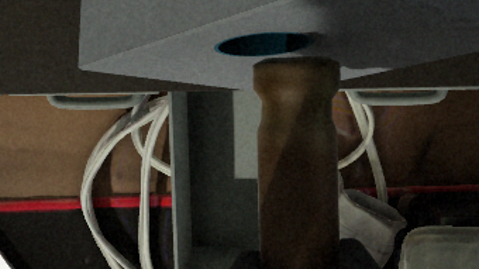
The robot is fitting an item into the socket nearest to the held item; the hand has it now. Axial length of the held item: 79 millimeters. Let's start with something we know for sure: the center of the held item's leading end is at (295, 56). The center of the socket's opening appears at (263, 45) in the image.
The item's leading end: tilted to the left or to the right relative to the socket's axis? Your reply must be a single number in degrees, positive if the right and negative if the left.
0.7

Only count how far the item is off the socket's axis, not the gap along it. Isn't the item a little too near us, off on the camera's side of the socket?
Yes

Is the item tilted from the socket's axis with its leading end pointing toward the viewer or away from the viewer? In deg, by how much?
toward, 10.8 deg

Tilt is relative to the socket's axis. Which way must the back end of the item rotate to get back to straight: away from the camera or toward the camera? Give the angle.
Toward the camera, 10.8°

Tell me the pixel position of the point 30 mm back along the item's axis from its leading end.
(306, 246)

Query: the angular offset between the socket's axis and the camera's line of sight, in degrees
76.4 deg

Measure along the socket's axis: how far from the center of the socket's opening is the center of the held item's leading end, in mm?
2.9 mm

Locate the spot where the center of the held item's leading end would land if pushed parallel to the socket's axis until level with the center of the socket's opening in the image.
(294, 40)

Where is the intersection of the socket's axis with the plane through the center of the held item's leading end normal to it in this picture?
(264, 61)

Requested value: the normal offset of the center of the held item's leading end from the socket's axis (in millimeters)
5.8 mm
